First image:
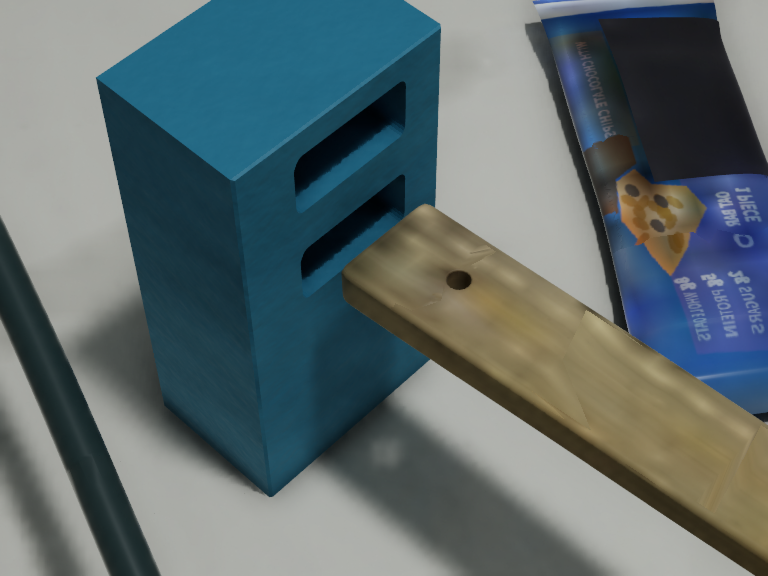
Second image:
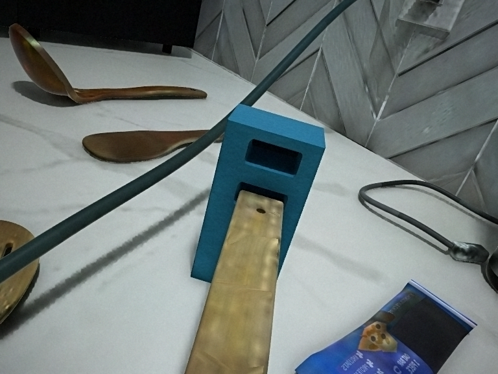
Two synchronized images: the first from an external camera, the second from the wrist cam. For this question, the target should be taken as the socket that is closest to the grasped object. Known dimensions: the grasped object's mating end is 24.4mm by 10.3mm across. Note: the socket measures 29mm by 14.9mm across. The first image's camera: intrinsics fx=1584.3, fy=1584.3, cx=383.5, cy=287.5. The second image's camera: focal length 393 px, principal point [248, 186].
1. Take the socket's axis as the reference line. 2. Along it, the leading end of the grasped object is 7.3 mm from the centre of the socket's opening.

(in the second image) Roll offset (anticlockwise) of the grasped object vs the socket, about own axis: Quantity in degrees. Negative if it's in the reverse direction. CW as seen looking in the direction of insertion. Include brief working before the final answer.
Across its leading end, its midline runs from [238, 196] to [281, 208]
Matched to the socket, that would run from [238, 196] to [281, 208]
So it's rolled about 0°
Final answer: 0

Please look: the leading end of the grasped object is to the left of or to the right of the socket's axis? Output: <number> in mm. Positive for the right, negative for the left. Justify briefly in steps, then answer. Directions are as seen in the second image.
Leading end at [260, 202], socket at [260, 199]
Gap along the axis ≈ 7.3 mm
Pushed straight in, it lands at [261, 196]
Its miss has a component of 0.4 px to the right
Scale that way ≈ 1.8 px/mm
Offset = 0.4 / 1.8 = 0.2 mm
Final answer: 0.2

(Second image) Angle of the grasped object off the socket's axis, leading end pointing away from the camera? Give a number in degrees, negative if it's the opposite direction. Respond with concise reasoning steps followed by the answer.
Leading end at [260, 202]
50 mm back along its center line: [248, 253]
If it were straight, that would be at [246, 255]
The difference has a component of 2.8 px nearer to the camera
At about 1.95 px/mm, that's 2.8 / 1.95 = 1.4 mm
Its back end leans asin(1.4 / 50) = 2° that way, so its leading end points further from the camera
Final answer: 2

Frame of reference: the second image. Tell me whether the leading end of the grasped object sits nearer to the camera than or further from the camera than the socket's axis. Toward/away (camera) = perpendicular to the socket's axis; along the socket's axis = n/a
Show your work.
The second image: leading end at [260, 202], socket at [260, 199]
The first image: leading end at [381, 248], socket at [354, 235]
Let g be the gap along the axis, d the offset away from the second image's camera, and s the offset to the right in the second image
s ≈ 0.2 mm
In the second image it looks 1.4 mm out along the axis: 0.46 g + 0.89 d = 1.4
In the first image it looks 5.7 mm out along the axis: 0.89 g + 0.4 d + 0.21 s = 5.7
Solving: g = 7.4 mm, d = -2.2 mm
Final answer: nearer
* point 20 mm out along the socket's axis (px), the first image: [428, 291]
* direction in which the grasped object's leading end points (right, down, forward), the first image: [-0.73, -0.52, 0.44]
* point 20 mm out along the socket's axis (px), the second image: [255, 217]
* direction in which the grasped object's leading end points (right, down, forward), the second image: [0.12, -0.40, 0.91]
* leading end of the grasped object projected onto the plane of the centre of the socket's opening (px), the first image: [354, 228]

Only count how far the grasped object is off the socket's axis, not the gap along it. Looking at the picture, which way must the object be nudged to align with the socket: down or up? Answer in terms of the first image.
Down

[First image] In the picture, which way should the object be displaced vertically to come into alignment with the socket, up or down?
Down
